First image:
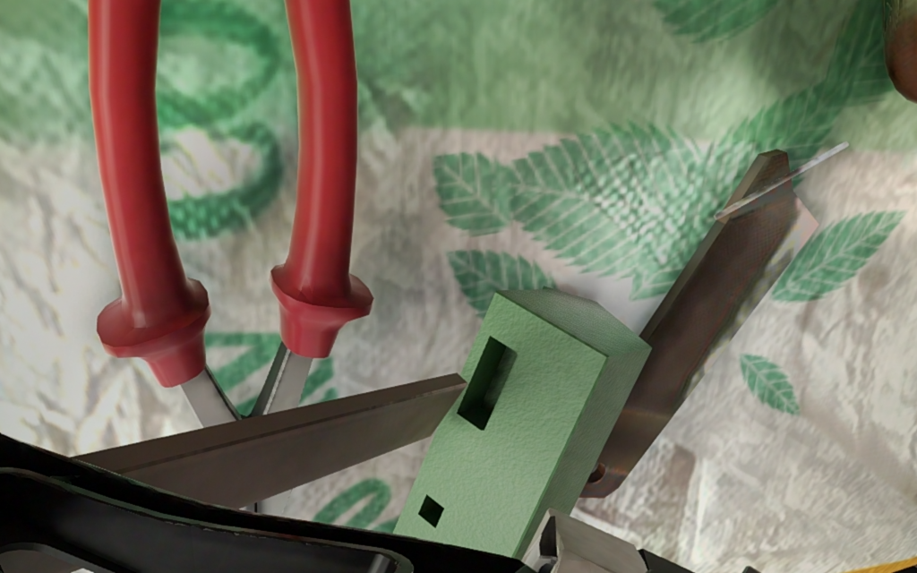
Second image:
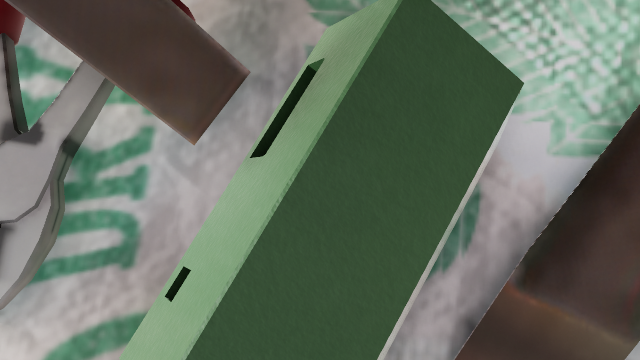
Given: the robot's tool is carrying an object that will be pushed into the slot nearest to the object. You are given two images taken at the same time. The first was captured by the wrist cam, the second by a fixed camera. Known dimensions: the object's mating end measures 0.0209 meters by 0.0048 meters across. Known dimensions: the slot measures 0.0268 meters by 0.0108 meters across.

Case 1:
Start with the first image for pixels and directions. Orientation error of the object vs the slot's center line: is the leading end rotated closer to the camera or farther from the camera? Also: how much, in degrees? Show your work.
If it were straight, the object would be seen about 36° from end-on
It's seen about 30° from end-on
Its rear end leans 36 - 30 = 6° closer to the camera, so its leading end points farther from the camera
Answer: farther, 6°
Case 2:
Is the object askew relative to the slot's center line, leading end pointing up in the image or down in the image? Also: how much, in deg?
up, 2°
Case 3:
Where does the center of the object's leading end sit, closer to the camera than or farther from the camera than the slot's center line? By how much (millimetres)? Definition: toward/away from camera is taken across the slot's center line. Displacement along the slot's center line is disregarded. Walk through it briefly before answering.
The first image: leading end at (444, 405), slot at (486, 384)
The second image: leading end at (221, 108), slot at (287, 108)
Let g be the gap along the axis, d the offset away from the first image's camera, and s the offset downward in the first image
s ≈ 3.3 mm
In the first image it looks 13.3 mm out along the axis: 0.53 g + 0.85 d - 0.01 s = 13.3
In the second image it looks 11.8 mm out along the axis: 0.97 g + 0.12 d - 0.2 s = 11.8
Solving: g = 11.8 mm, d = 8.3 mm
Answer: farther, 8.3 mm
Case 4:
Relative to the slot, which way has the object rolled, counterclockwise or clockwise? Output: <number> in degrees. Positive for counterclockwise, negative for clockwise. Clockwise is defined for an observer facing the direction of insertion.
-11
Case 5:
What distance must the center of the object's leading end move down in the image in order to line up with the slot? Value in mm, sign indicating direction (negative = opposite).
-3.3
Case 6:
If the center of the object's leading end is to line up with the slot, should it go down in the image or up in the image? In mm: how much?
up, 3.3 mm
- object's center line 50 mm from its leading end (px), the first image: (342, 436)
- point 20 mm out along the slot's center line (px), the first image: (448, 392)
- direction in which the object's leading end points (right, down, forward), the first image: [0.46, -0.01, 0.89]
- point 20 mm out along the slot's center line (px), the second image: (214, 54)
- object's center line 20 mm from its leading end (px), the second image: (149, 49)
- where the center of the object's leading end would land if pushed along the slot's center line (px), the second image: (263, 138)
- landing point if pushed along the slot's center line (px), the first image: (466, 399)
